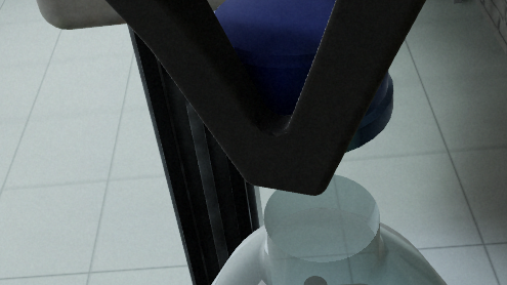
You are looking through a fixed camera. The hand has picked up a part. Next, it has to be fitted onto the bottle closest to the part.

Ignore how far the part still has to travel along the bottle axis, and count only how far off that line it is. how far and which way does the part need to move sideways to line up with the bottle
3 mm right
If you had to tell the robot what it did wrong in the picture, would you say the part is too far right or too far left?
I'd say it's too far left.
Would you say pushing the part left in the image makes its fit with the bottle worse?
Yes
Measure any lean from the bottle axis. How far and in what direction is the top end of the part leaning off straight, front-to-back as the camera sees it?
5° away from the camera
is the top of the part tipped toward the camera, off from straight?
no
